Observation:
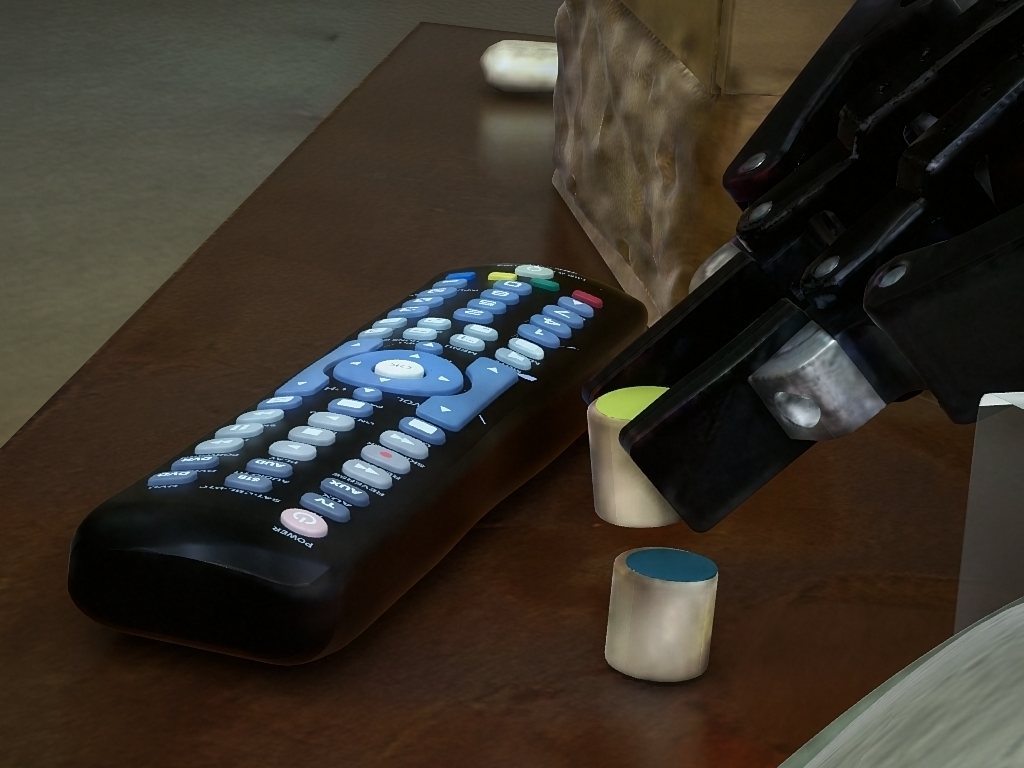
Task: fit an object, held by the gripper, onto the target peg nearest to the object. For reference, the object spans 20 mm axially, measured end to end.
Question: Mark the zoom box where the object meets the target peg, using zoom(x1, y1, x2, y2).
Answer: zoom(480, 340, 800, 660)
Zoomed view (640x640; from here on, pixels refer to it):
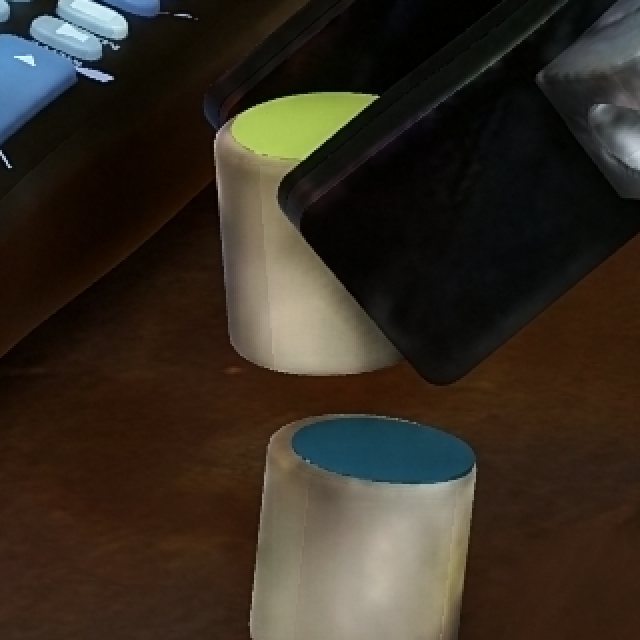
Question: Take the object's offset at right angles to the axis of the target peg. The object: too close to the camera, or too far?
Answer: Too close
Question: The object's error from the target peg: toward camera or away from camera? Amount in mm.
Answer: Toward camera, 3.5 mm.
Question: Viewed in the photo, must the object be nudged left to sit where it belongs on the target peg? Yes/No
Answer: No
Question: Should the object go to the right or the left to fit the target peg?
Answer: It should go to the right.
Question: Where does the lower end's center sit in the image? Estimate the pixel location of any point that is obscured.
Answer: [337, 337]
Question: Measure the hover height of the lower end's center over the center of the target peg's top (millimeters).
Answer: 10.7 mm
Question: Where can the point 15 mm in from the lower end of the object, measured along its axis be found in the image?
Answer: [325, 174]
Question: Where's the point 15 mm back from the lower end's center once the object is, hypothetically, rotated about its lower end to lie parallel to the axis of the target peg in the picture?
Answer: [354, 171]
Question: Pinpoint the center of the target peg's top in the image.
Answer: [373, 445]
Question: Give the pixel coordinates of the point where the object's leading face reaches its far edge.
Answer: [341, 296]
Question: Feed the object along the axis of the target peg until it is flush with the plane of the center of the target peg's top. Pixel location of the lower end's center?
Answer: [325, 454]
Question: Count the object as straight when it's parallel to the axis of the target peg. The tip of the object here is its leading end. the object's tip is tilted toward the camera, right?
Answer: no
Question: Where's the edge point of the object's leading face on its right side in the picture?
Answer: [445, 332]
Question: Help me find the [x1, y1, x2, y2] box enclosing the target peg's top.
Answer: [269, 408, 477, 483]
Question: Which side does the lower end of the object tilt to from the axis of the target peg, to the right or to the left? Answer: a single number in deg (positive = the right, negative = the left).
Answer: 9.3
